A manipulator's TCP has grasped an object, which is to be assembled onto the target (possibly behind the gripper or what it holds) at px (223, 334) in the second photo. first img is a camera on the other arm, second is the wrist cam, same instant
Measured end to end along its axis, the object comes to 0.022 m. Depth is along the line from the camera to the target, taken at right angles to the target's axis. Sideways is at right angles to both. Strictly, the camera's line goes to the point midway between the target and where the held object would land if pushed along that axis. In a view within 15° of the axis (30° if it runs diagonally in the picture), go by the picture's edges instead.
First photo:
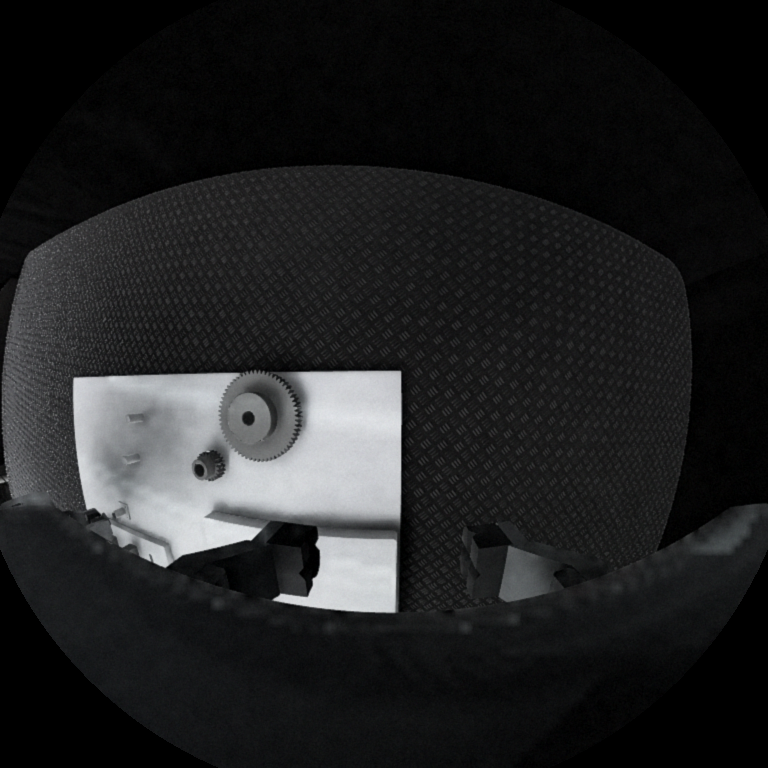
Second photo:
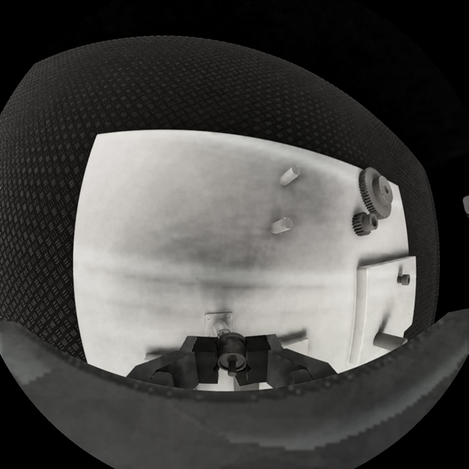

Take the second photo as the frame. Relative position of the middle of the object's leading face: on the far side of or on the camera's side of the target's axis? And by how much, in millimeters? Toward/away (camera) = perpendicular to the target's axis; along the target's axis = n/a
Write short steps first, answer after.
The second photo: leading end at (231, 342), target at (223, 334)
The first photo: leading end at (107, 518), target at (113, 514)
Let g be the gap along the axis, d the offset away from the second photo's camera, and s the offset to the right in the second photo
s ≈ 1.7 mm
In the second photo it looks 5.6 mm out along the axis: 0.43 g + 0.9 d - 0.02 s = 5.6
In the first photo it looks 8.9 mm out along the axis: 0.87 g + 0.01 d - 0.49 s = 8.9
Solving: g = 11.2 mm, d = 0.9 mm
Final answer: 0.9 mm to the far side
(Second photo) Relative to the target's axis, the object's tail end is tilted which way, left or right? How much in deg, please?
18° left
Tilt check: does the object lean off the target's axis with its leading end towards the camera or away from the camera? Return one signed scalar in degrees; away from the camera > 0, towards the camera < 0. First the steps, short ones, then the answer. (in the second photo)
Leading end at (231, 342)
20 mm back along its center line: (232, 370)
If it were straight, that would be at (243, 361)
The difference has a component of 4.7 px away from the camera
At about 1.83 px/mm, that's 4.7 / 1.83 = 2.6 mm
Its tail end leans asin(2.6 / 20) = 7° that way, so its leading end points towards the camera
Final answer: -7
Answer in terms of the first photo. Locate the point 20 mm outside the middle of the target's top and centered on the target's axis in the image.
(100, 520)
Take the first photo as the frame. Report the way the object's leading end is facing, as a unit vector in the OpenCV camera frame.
[0.26, -0.22, 0.94]
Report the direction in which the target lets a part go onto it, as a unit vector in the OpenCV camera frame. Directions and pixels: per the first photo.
[0.03, 0.03, 1.00]
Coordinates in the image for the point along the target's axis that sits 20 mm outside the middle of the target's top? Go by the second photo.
(232, 350)
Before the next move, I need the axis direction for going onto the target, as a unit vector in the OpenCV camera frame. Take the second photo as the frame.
[-0.25, 0.14, 0.96]
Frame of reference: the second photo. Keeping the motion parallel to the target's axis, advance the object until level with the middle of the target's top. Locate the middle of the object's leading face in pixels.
(227, 334)
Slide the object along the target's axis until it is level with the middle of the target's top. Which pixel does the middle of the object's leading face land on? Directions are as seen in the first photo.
(114, 515)
